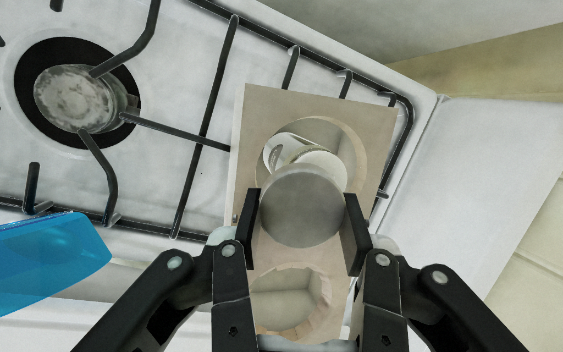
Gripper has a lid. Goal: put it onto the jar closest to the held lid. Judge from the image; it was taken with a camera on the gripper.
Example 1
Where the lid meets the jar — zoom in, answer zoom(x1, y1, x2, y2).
zoom(190, 80, 410, 300)
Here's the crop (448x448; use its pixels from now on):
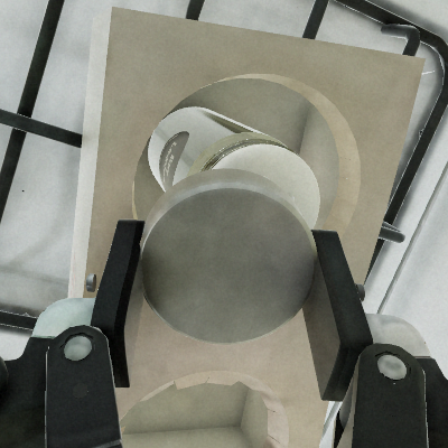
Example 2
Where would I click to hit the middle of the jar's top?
(262, 210)
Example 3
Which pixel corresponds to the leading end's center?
(223, 247)
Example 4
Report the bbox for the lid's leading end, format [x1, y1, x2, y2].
[142, 167, 306, 318]
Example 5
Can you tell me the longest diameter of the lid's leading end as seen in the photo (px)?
165
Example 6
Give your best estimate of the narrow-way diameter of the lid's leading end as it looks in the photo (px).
149
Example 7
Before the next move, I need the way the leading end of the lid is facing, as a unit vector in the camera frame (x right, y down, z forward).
[0.01, -0.33, 0.95]
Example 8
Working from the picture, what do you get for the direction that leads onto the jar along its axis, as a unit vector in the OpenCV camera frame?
[-0.23, -0.28, 0.93]
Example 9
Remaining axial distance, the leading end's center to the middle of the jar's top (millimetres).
15 mm
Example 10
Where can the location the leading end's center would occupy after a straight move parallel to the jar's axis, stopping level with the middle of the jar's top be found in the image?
(209, 228)
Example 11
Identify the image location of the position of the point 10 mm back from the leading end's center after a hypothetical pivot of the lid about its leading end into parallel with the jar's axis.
(235, 262)
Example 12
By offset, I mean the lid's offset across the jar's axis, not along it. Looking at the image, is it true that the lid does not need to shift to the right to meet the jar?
No
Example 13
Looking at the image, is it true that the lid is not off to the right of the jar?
Yes
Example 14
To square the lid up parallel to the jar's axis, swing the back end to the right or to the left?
right
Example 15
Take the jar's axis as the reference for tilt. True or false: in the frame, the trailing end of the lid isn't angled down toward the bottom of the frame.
False
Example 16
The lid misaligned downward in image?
Yes
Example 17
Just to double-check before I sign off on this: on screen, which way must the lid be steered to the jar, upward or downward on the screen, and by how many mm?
Upward, 4 mm
